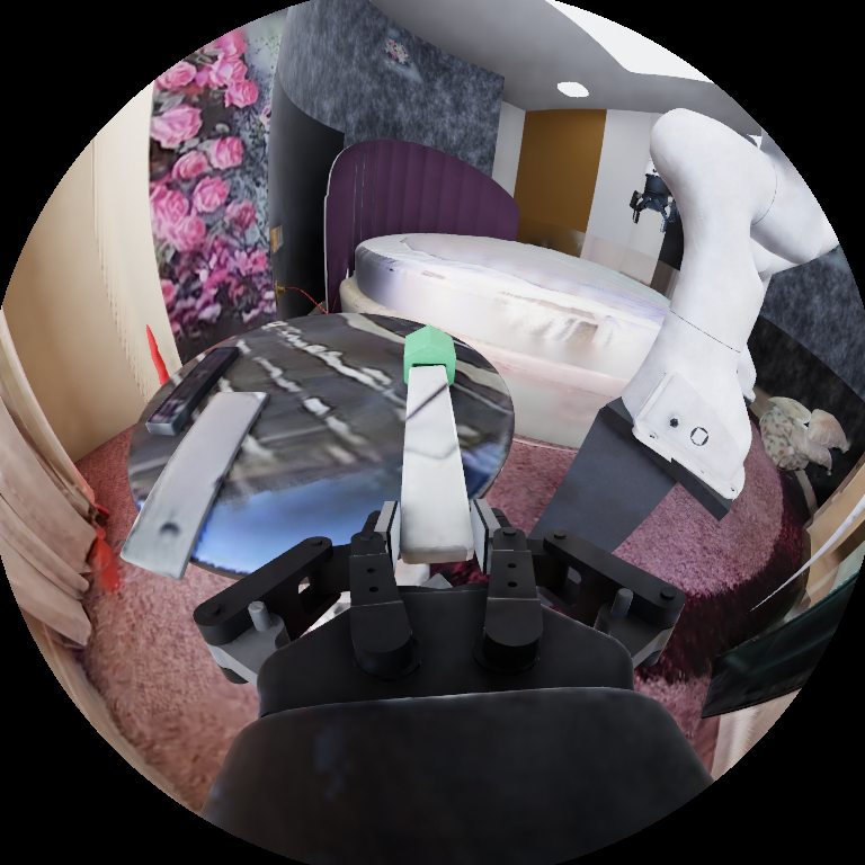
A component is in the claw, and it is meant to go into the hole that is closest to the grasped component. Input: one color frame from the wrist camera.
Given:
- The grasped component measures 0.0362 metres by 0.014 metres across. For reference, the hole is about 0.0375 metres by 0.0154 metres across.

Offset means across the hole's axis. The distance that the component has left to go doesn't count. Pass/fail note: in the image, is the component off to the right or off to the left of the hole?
Off to the left
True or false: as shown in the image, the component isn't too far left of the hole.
False
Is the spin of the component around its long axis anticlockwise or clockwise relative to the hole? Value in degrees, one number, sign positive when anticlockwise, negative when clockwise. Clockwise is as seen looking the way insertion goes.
6
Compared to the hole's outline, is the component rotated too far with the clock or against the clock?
against
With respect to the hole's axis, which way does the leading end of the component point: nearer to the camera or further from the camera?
further
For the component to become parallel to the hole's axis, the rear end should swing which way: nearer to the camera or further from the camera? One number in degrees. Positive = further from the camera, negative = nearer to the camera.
6
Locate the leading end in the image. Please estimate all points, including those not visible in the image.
(427, 371)
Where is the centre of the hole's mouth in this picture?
(429, 369)
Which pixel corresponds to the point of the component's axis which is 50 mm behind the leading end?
(428, 394)
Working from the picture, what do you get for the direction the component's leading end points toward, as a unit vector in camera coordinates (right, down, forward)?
[-0.04, -0.58, 0.82]
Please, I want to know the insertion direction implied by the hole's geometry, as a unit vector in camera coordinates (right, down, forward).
[-0.04, -0.66, 0.75]
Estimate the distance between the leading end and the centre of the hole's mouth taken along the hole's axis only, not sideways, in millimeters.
3.6 mm
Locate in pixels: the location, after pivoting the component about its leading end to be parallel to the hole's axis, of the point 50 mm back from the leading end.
(428, 399)
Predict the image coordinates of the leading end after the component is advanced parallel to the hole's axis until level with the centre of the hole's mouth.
(427, 369)
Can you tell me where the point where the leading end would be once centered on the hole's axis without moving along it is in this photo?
(429, 371)
